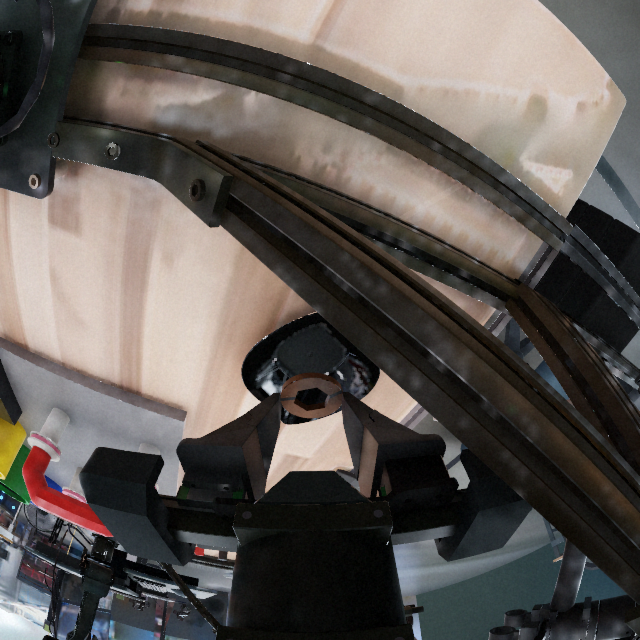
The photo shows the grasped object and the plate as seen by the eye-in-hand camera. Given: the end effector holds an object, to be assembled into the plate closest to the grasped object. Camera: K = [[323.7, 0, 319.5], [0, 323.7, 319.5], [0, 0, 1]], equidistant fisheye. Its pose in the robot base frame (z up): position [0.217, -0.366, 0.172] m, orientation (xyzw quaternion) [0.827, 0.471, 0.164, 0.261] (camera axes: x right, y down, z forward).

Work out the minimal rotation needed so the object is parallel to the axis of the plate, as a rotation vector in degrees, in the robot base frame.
[0, 0, 0]
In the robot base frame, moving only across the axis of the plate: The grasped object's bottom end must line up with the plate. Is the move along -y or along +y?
-y
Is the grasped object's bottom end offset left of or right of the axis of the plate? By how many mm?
1 mm right
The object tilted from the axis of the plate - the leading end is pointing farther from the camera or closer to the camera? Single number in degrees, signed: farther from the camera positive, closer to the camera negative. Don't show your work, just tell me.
0
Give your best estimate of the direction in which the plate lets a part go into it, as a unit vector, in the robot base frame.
[0.00, 0.00, -1.00]
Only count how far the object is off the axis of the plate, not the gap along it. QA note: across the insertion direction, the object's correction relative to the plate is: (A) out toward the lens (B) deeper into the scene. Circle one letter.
B
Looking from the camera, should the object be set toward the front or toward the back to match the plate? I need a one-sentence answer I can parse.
It should be set toward the back.
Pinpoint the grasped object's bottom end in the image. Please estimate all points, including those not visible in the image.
(311, 393)
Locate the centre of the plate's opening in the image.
(310, 376)
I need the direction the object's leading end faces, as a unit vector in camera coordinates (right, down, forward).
[-0.03, -0.59, 0.81]
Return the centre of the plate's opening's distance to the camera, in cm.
21.3 cm
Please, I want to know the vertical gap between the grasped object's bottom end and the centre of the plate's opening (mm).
22
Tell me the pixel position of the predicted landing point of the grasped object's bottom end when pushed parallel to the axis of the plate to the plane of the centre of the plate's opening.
(311, 368)
